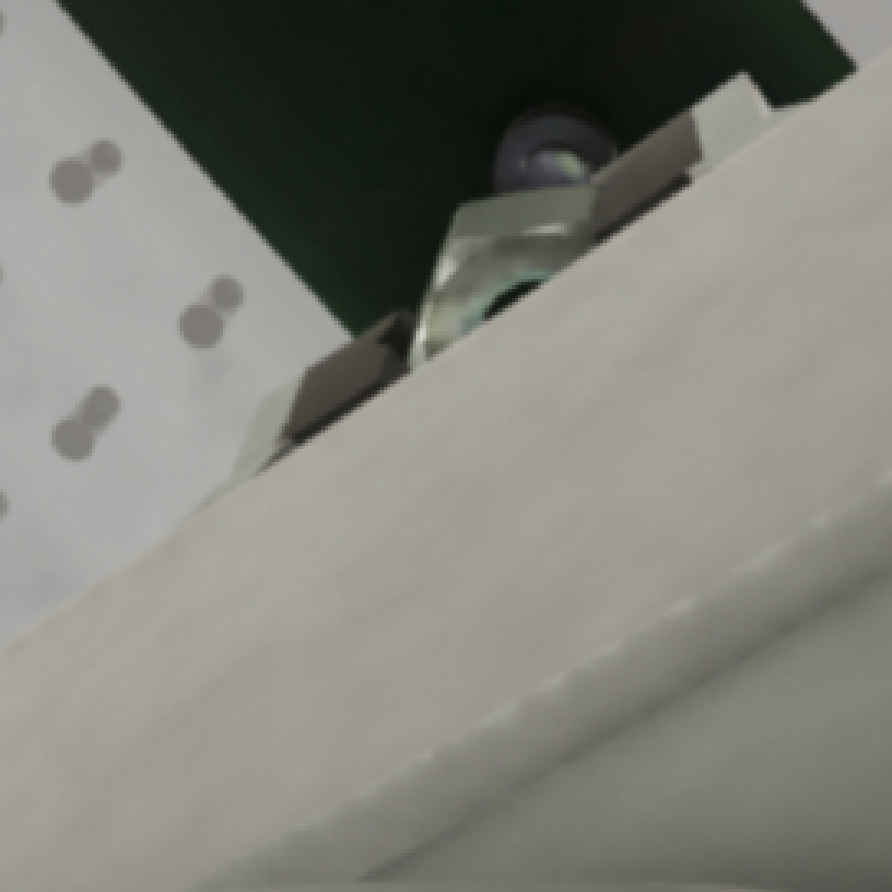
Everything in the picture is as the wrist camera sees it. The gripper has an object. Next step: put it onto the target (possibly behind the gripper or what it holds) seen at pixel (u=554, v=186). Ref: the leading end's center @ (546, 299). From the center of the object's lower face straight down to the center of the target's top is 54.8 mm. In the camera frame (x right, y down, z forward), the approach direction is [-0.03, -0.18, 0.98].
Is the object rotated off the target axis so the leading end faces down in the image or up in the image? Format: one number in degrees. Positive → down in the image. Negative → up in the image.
-5
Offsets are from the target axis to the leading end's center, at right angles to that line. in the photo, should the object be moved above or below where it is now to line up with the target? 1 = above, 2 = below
2
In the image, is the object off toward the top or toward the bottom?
Top
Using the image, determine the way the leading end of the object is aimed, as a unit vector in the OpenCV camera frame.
[-0.04, -0.27, 0.96]
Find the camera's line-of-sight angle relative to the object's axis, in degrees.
21
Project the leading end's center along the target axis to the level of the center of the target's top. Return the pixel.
(558, 166)
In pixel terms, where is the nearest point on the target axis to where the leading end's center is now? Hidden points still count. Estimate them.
(541, 326)
